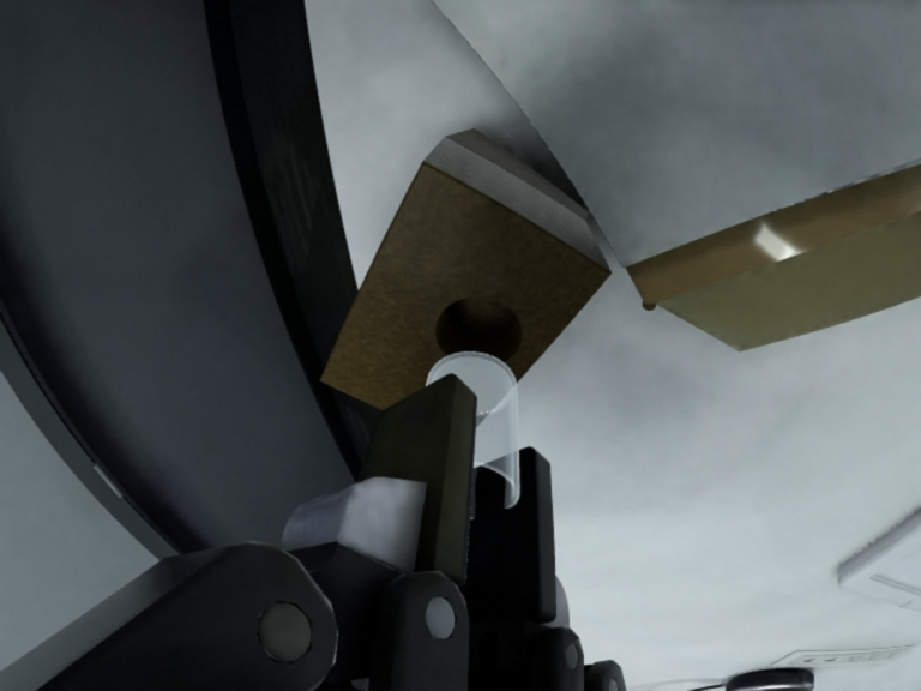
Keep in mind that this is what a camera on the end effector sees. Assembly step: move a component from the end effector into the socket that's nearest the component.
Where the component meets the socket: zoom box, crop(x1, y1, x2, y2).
crop(340, 210, 570, 440)
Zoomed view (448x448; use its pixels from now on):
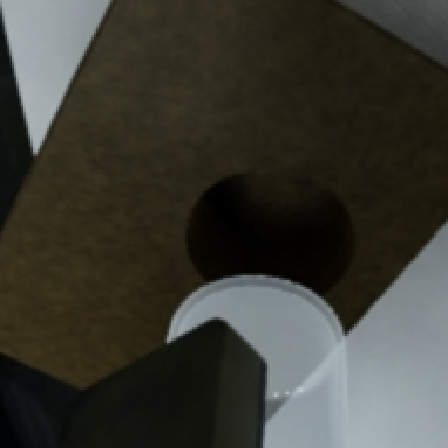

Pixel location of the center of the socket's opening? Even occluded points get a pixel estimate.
(270, 242)

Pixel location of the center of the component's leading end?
(257, 339)

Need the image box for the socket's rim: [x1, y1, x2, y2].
[185, 169, 355, 307]

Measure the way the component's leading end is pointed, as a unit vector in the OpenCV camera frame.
[0.09, -0.61, 0.78]

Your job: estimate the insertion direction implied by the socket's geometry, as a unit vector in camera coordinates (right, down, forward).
[0.09, -0.60, 0.79]

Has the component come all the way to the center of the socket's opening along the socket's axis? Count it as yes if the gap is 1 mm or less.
no

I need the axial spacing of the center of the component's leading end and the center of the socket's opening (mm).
24.2

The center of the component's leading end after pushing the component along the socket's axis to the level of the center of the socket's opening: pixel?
(268, 230)

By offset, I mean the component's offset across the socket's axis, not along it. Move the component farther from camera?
Yes

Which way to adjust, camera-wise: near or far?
Far.
